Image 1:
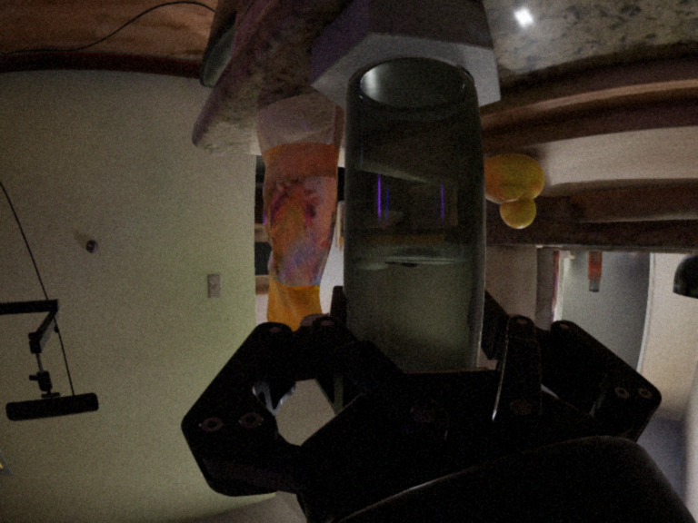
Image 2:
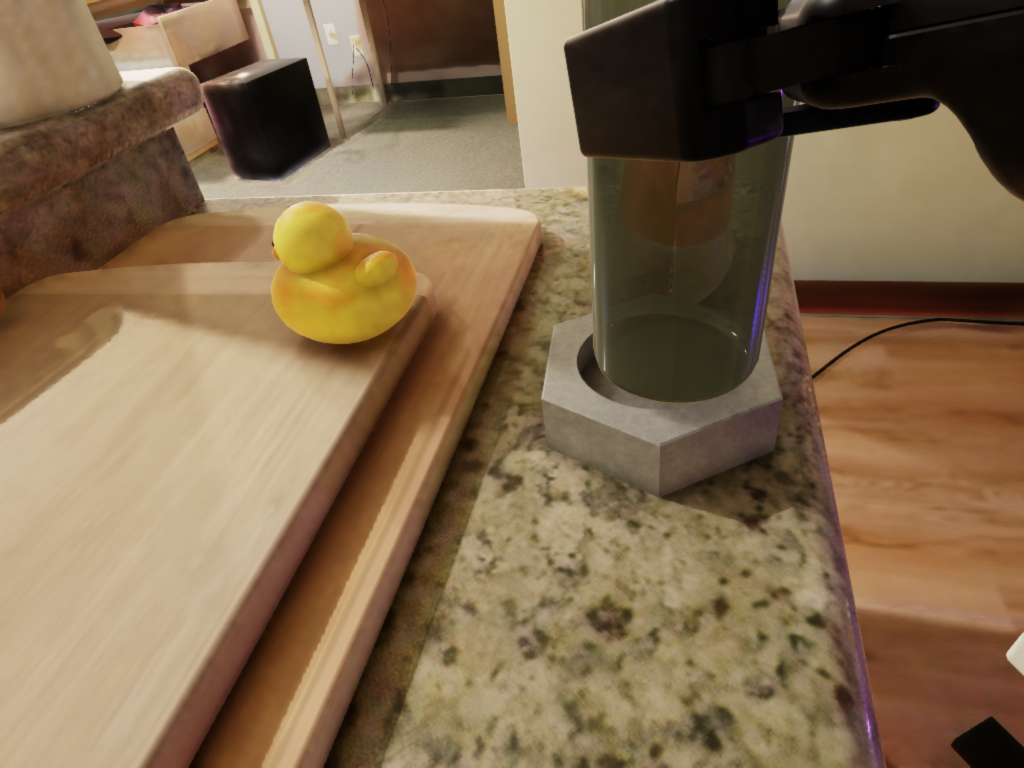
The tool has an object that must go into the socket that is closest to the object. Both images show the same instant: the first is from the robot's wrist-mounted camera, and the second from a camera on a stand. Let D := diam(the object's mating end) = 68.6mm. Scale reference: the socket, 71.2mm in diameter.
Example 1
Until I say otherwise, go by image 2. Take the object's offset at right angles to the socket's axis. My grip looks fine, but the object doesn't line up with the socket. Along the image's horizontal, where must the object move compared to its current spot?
To the left of it.

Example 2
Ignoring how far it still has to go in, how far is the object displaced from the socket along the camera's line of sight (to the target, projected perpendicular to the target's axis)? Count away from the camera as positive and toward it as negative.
-6.7 mm

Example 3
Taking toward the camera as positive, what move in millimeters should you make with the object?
-6.7 mm

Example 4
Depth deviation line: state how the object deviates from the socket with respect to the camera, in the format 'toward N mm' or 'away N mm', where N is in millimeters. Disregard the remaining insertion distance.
toward 6.7 mm
